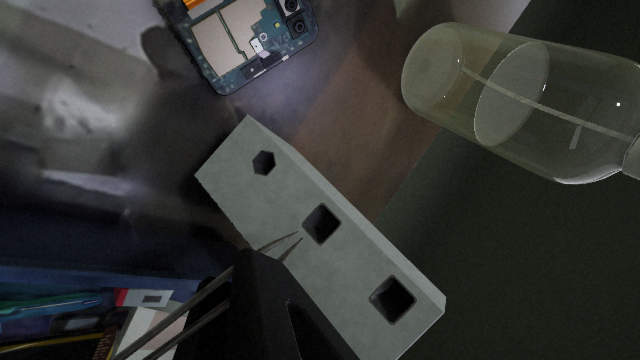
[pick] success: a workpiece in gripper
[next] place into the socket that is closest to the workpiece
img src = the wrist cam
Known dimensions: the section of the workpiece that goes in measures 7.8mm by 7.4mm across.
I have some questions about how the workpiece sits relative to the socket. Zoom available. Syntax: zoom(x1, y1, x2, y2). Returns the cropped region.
zoom(250, 170, 380, 300)
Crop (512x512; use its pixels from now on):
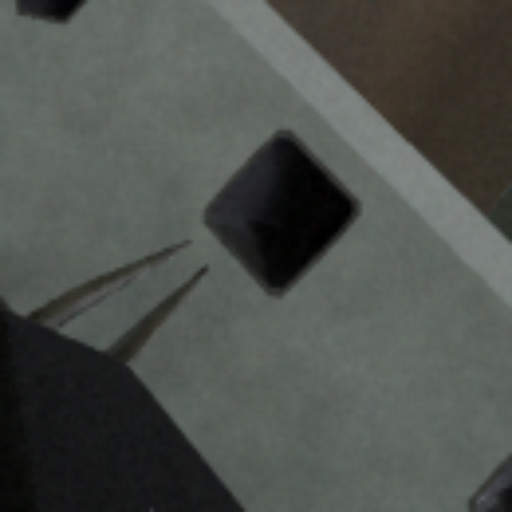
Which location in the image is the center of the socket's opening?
(280, 212)
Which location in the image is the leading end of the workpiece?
(198, 254)
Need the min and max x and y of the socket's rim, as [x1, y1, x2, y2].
[204, 130, 359, 296]
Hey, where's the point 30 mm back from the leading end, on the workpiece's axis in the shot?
(102, 326)
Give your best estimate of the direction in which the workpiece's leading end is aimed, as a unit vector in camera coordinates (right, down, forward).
[0.20, -0.03, 0.98]
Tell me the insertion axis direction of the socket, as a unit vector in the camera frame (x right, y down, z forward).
[0.34, 0.21, 0.92]
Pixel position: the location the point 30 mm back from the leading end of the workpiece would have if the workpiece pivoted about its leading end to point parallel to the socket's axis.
(50, 230)
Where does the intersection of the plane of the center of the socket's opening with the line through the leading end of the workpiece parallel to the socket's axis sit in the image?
(267, 266)
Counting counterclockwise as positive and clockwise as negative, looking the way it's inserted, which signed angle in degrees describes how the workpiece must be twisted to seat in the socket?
12.4°
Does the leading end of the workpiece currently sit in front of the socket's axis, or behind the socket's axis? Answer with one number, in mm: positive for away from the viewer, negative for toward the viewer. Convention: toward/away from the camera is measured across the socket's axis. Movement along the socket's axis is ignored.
0.2
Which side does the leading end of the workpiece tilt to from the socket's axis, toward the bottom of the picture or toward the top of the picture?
Up
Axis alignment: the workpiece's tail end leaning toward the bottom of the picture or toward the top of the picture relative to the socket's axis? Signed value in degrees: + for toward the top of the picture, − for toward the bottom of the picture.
-12.3
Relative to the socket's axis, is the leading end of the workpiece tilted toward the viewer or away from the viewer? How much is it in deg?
Away, 11.4°
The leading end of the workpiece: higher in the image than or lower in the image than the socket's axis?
Lower
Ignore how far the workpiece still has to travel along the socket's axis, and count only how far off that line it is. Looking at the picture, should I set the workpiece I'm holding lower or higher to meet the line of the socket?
higher
